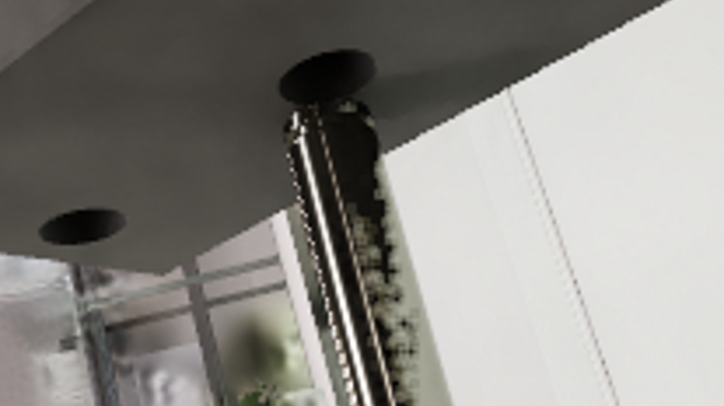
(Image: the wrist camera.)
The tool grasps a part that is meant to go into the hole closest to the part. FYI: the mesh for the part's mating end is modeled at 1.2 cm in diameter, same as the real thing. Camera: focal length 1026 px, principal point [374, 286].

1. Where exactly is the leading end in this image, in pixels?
[325, 120]
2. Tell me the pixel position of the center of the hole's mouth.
[327, 78]
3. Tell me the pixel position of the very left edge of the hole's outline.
[278, 92]
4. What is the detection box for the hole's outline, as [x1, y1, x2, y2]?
[278, 49, 377, 104]
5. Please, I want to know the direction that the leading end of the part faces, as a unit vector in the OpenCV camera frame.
[-0.25, -0.92, 0.30]
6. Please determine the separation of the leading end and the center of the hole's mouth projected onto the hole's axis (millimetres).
1 mm
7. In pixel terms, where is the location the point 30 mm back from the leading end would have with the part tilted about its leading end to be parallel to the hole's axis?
[386, 333]
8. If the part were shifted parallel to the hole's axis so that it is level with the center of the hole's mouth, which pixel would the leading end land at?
[322, 110]
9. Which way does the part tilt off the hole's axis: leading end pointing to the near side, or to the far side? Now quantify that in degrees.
Far side, 2 deg
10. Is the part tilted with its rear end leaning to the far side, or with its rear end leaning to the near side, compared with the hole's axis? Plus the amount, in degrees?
Near side, 2 deg
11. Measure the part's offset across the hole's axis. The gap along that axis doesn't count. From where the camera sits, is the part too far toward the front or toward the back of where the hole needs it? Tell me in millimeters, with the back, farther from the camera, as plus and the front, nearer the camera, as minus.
+8 mm
